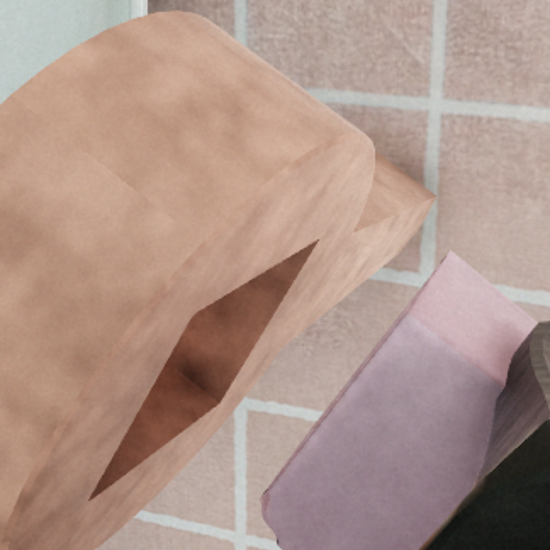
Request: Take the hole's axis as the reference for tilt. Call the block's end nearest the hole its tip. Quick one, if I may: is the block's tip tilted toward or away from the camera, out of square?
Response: Toward
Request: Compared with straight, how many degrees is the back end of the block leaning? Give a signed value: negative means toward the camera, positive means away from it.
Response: +7°
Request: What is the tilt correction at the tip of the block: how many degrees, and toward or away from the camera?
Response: 7° away from the camera
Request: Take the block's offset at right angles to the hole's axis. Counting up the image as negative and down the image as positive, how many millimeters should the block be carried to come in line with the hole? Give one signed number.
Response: +11.4 mm
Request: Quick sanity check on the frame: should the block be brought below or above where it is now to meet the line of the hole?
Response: Below
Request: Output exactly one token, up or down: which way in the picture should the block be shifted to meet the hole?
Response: down
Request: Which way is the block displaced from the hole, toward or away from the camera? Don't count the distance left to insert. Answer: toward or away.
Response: toward
